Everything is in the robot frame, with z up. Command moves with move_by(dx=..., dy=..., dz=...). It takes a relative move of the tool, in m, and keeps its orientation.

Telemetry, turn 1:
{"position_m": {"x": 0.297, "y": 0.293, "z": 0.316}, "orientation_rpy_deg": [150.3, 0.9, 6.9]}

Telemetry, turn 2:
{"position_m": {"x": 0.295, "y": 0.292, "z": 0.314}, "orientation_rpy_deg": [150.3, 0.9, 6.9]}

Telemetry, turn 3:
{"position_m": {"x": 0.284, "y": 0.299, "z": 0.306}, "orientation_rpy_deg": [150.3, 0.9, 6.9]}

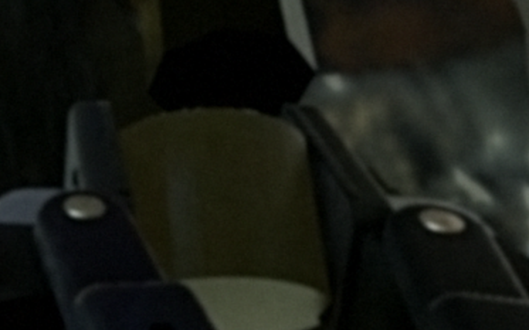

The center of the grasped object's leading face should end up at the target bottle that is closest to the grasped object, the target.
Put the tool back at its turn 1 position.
move_by(dx=0.013, dy=-0.006, dz=0.010)
